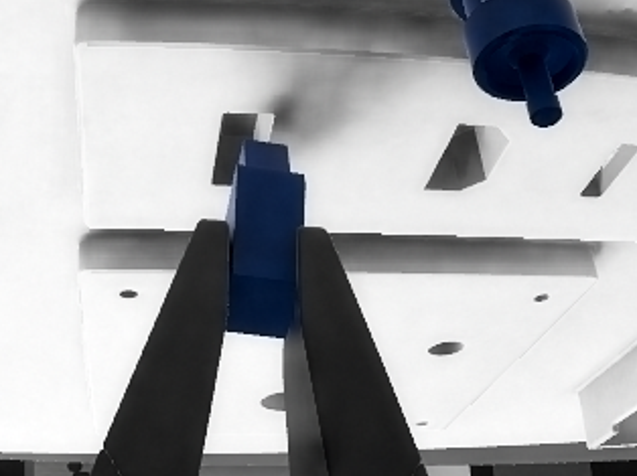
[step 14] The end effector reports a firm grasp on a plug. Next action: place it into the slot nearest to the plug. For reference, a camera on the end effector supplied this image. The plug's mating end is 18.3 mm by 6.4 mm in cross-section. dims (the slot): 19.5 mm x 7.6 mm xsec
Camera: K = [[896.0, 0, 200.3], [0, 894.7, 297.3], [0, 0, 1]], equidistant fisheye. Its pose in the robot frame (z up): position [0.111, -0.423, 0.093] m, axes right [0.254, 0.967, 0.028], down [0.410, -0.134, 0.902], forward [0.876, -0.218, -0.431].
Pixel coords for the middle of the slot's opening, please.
(241, 151)

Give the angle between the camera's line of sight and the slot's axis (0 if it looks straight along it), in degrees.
55.3

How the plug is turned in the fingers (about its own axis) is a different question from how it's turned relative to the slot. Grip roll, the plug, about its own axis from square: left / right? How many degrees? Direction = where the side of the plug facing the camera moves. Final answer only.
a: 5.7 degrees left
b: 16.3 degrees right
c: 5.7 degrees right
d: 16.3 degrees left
c

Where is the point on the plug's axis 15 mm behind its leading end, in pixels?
(257, 254)

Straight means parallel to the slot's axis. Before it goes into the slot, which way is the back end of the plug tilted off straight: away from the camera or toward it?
The back end is tilted 24.6° toward the camera.

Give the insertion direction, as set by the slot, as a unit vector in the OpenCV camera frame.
[-0.03, -0.90, 0.43]

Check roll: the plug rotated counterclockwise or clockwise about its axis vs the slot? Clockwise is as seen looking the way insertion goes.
Clockwise

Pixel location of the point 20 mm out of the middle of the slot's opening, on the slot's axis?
(248, 267)

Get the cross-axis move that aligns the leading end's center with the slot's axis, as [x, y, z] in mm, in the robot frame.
[-0.4, -1.5, 0.0]

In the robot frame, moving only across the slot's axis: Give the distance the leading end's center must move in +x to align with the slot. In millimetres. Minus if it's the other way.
-0.4

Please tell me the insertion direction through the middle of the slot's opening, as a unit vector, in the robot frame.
[0.00, 0.00, -1.00]

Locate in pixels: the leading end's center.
(254, 193)

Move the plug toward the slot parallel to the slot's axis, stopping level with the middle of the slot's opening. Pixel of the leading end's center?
(251, 151)

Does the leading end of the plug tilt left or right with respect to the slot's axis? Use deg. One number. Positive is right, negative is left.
0.6
